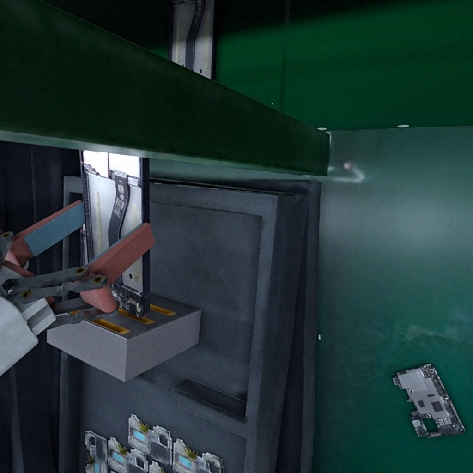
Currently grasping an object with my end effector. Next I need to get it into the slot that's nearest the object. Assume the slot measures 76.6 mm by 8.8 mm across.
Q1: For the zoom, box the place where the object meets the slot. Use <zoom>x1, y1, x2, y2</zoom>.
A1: <zoom>0, 130, 250, 380</zoom>
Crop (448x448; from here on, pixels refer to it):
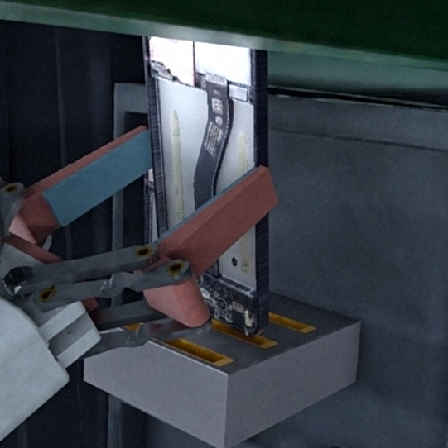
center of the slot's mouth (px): x=212, y=323
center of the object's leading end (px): x=213, y=313
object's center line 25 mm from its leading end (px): x=211, y=272
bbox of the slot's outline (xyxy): [158, 304, 270, 345]
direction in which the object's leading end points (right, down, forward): [-0.08, 0.92, 0.38]
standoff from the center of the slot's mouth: 5.6 mm
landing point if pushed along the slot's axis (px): x=212, y=323
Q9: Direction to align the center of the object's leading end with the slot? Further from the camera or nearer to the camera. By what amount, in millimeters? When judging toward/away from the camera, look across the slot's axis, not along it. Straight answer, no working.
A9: 0.0 mm
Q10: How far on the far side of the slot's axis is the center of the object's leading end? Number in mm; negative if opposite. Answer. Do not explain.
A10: 0.0
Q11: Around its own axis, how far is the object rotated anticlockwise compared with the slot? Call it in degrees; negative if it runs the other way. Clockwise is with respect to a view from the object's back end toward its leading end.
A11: 0
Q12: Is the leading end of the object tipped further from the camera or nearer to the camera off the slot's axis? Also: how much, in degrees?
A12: further, 12°
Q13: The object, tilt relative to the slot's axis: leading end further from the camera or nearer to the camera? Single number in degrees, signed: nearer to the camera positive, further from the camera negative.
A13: -12
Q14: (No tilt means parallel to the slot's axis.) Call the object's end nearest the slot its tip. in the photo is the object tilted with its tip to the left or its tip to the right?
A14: right
